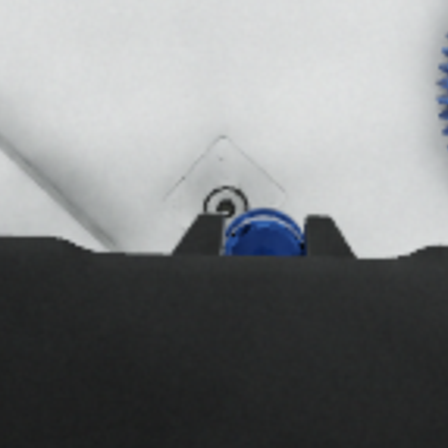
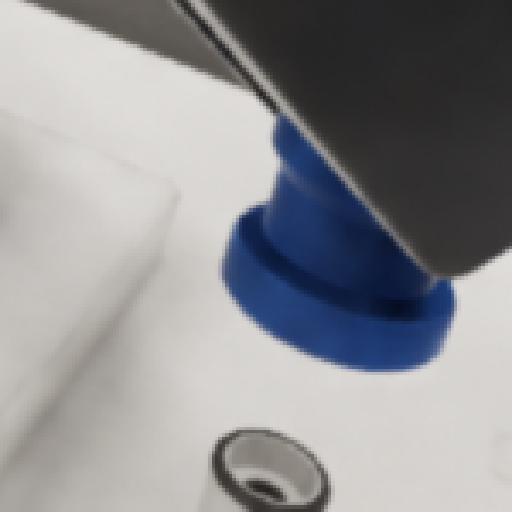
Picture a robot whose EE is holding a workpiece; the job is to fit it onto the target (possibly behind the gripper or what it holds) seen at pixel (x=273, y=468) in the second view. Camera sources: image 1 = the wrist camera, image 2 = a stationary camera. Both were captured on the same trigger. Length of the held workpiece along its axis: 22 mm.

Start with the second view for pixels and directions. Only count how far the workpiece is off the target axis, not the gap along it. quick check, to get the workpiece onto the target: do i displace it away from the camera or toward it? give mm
away from the camera, 8 mm

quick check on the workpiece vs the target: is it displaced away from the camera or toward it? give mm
toward the camera, 8 mm

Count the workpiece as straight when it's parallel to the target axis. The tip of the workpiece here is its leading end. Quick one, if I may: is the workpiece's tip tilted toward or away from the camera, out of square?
Toward

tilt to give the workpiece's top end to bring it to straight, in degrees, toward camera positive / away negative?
+3°

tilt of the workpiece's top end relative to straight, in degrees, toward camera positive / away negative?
-3°
